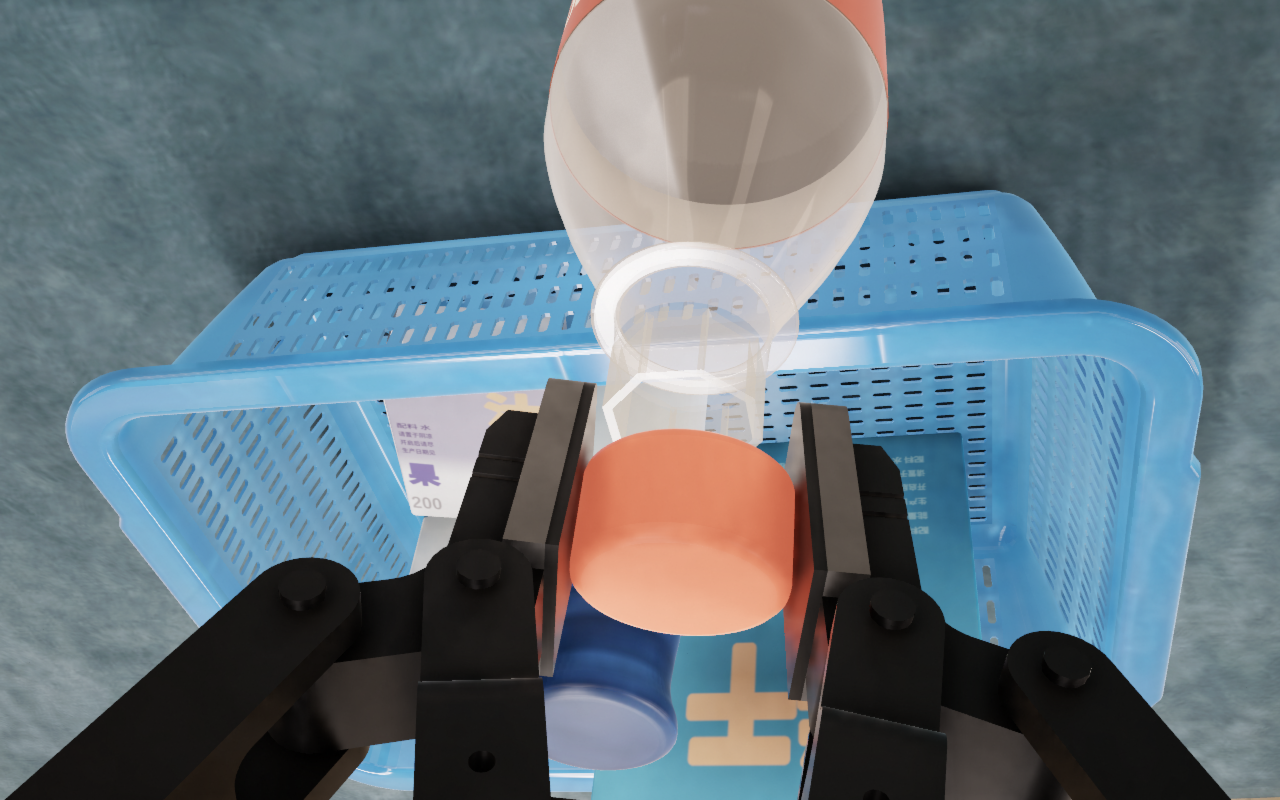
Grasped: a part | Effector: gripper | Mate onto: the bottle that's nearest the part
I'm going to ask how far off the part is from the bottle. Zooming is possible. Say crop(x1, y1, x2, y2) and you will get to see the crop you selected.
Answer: crop(530, 320, 900, 690)
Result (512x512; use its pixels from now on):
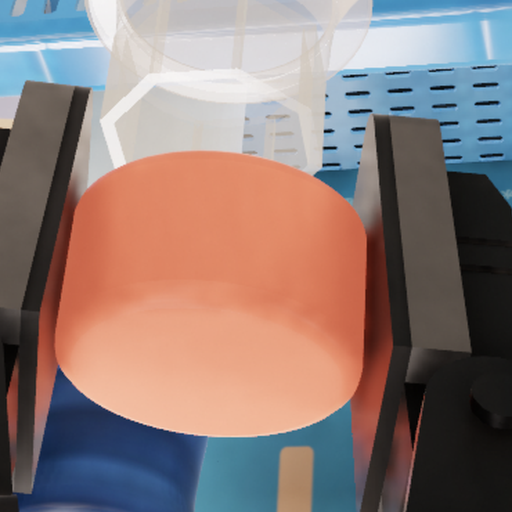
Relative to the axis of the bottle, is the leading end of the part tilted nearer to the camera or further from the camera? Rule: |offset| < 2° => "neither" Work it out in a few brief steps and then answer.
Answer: If it were straight, the part would be seen about 51° from end-on
It's seen about 58° from end-on
Its tail end leans 58 - 51 = 7° further from the camera, so its leading end points nearer to the camera
Answer: Nearer
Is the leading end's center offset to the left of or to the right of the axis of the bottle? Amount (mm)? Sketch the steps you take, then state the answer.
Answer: Leading end at (220, 225), bottle at (211, 145)
Gap along the axis ≈ 13.4 mm
Pushed straight on, it lands at (229, 126)
Its miss has a component of 16.0 px to the right
Scale that way ≈ 9.48 px/mm
Offset = 16.0 / 9.48 = 1.7 mm
Answer: Right, 1.7 mm
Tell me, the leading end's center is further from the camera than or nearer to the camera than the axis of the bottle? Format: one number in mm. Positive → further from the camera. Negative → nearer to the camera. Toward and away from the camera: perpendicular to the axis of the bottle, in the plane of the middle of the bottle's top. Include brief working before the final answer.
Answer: Leading end at (220, 225), bottle at (211, 145)
Gap along the axis ≈ 13.4 mm
Pushed straight on, it lands at (229, 126)
Its miss has a component of 20.2 px nearer to the camera
Scale that way ≈ 6.29 px/mm
Offset = 20.2 / 6.29 = 3.2 mm
Answer: -3.2
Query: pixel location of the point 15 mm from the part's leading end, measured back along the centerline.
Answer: (207, 359)
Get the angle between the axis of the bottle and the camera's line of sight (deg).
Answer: 49°
